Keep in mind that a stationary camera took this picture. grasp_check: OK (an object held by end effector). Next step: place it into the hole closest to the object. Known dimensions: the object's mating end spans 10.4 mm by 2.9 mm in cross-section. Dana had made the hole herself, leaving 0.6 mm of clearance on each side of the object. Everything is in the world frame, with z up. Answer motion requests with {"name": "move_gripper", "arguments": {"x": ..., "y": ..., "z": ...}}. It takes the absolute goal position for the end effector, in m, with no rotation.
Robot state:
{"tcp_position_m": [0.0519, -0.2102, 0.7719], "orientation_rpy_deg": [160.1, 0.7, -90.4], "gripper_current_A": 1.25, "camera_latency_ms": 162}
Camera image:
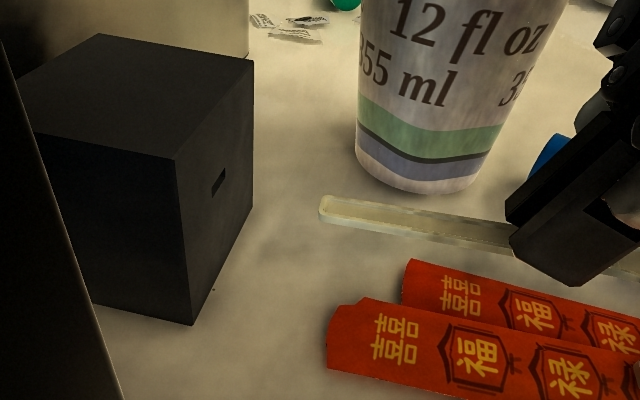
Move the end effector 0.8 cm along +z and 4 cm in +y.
{"name": "move_gripper", "arguments": {"x": 0.0519, "y": -0.1702, "z": 0.7799}}
